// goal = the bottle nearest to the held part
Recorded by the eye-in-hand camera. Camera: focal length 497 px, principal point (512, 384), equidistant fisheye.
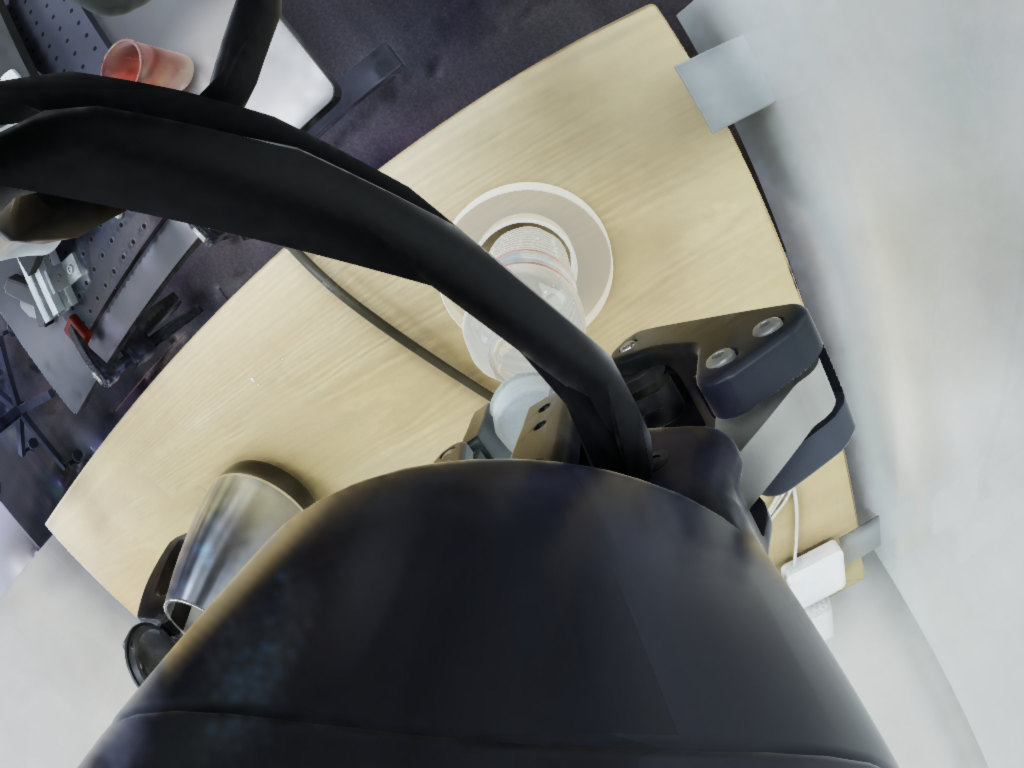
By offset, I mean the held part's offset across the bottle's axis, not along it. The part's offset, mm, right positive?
4.4 mm
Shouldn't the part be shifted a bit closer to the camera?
No
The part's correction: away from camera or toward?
Away from the camera.
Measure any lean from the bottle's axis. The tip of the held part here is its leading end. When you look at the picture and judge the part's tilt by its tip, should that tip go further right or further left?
The tip should go further right.
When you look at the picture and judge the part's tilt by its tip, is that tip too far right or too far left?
The tip is too far left.
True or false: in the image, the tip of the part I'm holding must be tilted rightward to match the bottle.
True
